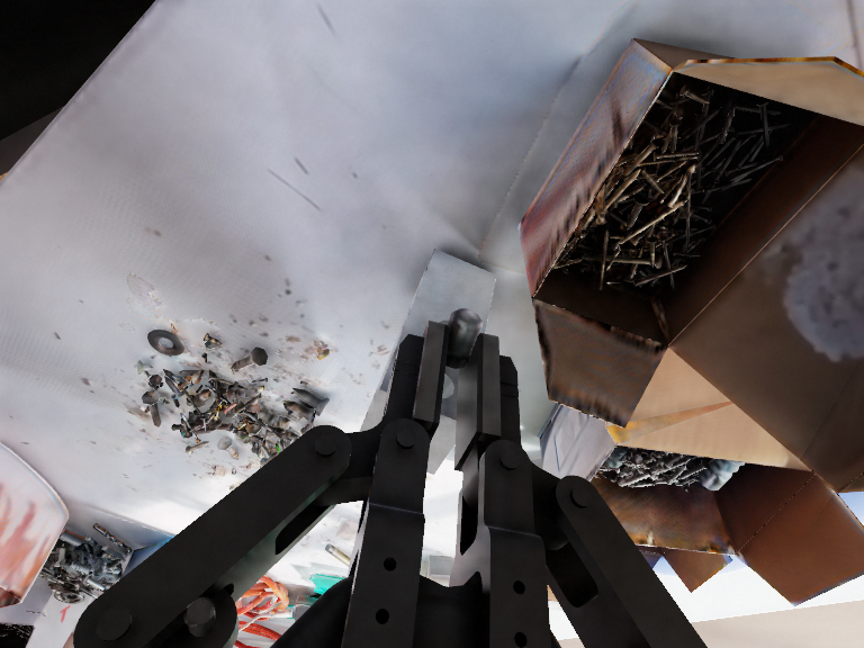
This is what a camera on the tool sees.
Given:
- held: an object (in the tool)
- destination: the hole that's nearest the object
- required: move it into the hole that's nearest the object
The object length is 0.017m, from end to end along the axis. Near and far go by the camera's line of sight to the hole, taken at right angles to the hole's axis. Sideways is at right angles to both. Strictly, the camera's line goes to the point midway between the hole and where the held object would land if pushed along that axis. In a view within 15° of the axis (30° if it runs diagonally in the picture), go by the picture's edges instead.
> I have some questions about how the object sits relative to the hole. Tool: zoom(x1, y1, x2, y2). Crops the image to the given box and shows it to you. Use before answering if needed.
zoom(380, 300, 510, 430)
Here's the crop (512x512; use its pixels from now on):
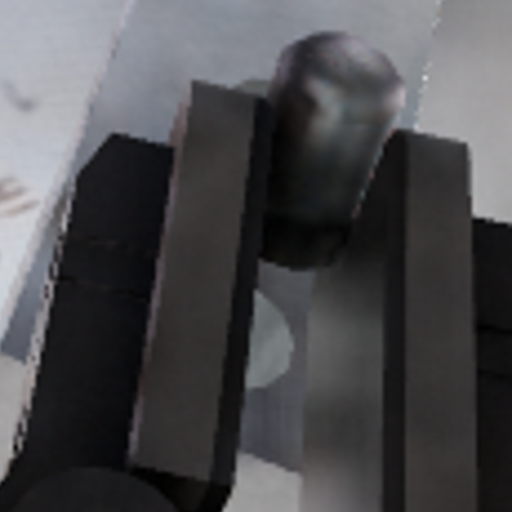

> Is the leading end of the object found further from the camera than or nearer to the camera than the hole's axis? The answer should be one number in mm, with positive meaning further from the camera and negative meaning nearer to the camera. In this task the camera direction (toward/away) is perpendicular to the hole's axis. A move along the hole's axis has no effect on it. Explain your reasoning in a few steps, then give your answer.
Leading end at [287, 225], hole at [225, 330]
Gap along the axis ≈ 16.8 mm
Pushed straight in, it lands at [216, 352]
Its miss has a component of 23.4 px nearer to the camera
Scale that way ≈ 8.38 px/mm
Offset = 23.4 / 8.38 = 2.8 mm
Final answer: -2.8

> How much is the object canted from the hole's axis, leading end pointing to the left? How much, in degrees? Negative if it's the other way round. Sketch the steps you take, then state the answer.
Leading end at [287, 225]
10 mm back along its center line: [321, 132]
If it were straight, that would be at [334, 142]
The difference has a component of 15.6 px to the left
At about 12.94 px/mm, that's 15.6 / 12.94 = 1.2 mm
Its tail end leans asin(1.2 / 10) = 7° that way, so its leading end points to the right
Final answer: -7

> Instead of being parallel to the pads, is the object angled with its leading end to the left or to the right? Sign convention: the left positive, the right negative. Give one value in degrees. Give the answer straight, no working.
0

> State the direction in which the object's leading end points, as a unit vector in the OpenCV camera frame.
[-0.24, 0.76, 0.60]

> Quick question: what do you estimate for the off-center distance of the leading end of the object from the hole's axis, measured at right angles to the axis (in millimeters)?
2.8 mm
